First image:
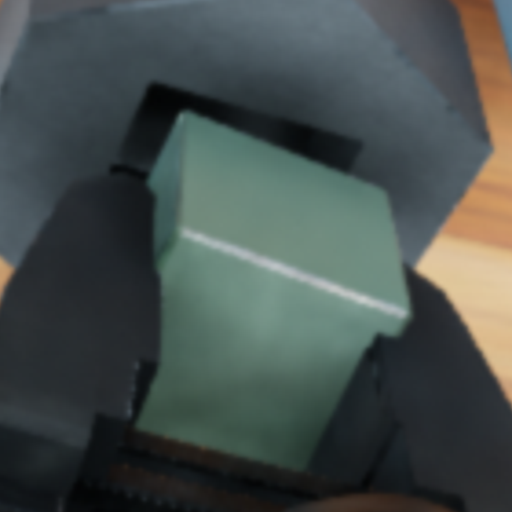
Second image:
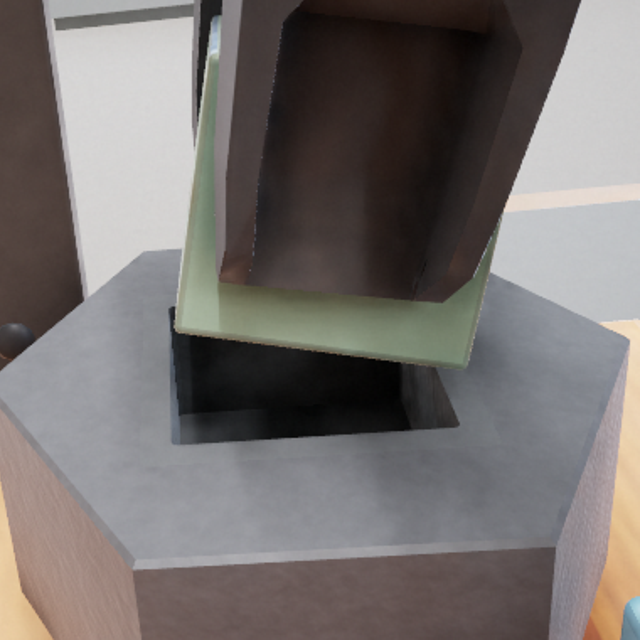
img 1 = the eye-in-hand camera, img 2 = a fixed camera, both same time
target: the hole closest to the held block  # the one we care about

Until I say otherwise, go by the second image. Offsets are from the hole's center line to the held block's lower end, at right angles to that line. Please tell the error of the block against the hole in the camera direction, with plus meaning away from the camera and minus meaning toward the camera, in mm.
-2.0 mm
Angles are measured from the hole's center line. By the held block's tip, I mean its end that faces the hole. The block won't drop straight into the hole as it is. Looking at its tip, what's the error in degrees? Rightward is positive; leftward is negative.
-11°
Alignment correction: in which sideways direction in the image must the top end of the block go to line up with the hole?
Left
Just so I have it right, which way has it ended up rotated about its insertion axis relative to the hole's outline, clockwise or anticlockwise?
Clockwise
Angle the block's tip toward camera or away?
away
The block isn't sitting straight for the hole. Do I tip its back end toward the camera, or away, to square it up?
Toward
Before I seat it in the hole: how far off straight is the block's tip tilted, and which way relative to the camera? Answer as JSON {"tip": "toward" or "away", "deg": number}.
{"tip": "toward", "deg": 7}
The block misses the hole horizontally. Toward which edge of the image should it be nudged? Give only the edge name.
left
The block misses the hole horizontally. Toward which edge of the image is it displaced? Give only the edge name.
right
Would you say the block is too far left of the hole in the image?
No
